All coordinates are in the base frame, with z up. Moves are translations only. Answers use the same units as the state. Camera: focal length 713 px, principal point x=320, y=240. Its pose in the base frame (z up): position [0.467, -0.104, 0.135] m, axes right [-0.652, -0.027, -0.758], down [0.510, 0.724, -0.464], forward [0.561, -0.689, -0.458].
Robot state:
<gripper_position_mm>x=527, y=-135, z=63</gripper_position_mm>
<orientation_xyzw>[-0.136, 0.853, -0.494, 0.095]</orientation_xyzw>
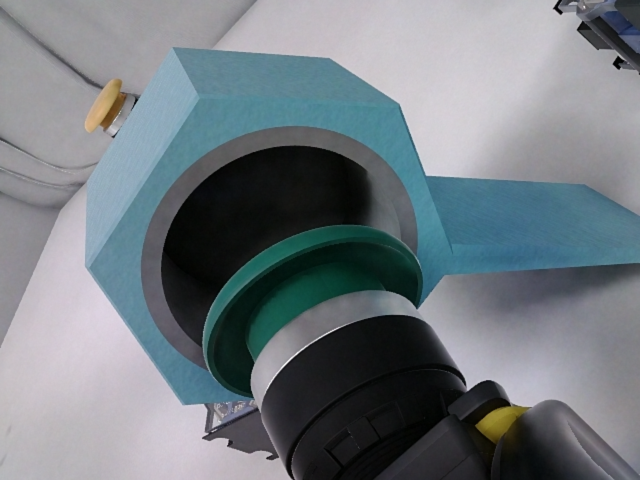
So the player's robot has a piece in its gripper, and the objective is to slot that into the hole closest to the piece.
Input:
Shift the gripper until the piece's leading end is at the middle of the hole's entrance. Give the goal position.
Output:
x=530, y=-144, z=65
